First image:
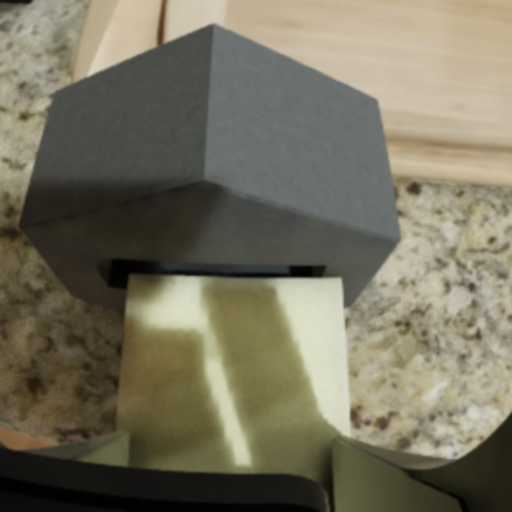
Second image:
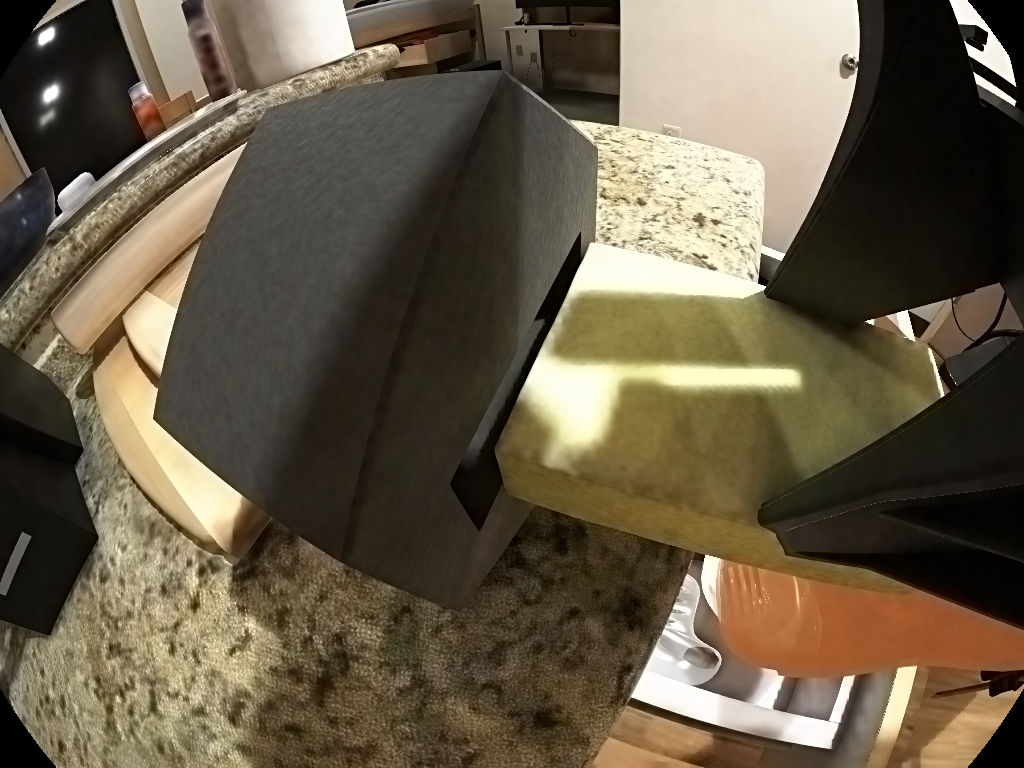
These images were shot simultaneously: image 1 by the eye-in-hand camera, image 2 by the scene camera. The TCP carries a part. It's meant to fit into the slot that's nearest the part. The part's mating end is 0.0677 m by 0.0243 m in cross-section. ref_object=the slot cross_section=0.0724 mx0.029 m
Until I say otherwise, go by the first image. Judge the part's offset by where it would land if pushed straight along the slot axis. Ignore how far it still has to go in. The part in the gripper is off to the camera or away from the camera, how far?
Away from the camera, 4.7 mm.
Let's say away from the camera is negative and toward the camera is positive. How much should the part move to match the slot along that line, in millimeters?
+4.7 mm
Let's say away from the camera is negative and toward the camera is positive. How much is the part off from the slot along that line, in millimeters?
-4.7 mm
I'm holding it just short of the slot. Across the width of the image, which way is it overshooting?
To the right.
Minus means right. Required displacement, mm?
8.6 mm
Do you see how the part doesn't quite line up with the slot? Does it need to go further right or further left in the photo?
It needs to go further left.
